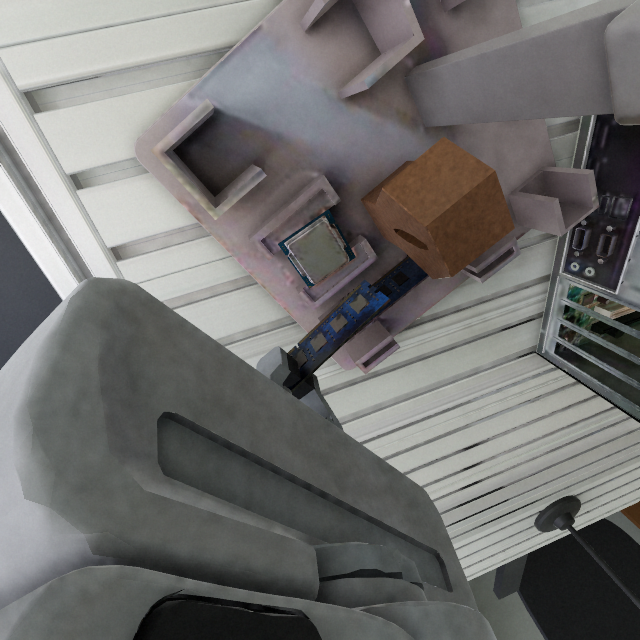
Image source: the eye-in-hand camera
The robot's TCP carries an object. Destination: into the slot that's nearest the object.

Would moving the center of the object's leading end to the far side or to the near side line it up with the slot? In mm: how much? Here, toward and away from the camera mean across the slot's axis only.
5 mm to the far side
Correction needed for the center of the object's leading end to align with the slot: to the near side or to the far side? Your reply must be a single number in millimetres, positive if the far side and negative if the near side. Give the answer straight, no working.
5
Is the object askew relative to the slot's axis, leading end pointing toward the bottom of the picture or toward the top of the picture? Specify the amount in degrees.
4.8 degrees up
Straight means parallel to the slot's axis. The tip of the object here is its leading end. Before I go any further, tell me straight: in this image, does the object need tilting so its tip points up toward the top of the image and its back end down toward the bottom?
No
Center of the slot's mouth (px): [409, 238]
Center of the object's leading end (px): [376, 289]
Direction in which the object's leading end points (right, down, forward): [0.72, -0.69, -0.09]
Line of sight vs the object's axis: 84.4 degrees
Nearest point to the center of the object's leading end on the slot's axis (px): [364, 275]
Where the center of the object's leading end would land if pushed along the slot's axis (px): [423, 251]
